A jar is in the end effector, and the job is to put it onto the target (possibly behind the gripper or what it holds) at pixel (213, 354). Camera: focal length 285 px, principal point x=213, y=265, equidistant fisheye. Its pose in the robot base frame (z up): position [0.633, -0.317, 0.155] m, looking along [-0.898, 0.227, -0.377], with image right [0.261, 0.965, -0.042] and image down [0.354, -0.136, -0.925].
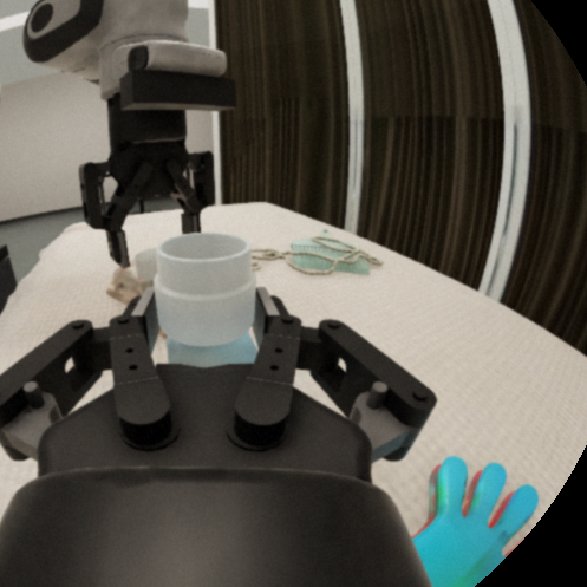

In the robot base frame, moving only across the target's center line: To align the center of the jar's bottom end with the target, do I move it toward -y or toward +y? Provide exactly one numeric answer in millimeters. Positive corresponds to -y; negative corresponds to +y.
-2
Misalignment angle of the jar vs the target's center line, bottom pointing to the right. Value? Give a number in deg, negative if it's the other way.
-1
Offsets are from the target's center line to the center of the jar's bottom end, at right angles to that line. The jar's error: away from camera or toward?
Away from the camera.
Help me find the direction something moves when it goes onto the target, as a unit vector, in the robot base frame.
[0.00, 0.00, -1.00]
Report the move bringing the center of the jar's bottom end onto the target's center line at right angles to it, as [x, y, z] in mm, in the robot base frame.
[3.7, 1.9, 0.0]
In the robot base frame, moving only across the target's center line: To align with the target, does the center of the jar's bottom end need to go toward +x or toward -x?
+x
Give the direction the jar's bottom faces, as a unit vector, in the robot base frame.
[0.01, -0.02, -1.00]
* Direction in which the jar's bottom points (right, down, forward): [0.02, 0.93, 0.36]
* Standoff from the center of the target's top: 22 mm
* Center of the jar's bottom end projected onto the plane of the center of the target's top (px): x=208, y=351
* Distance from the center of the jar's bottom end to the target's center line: 4 mm
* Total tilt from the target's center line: 1°
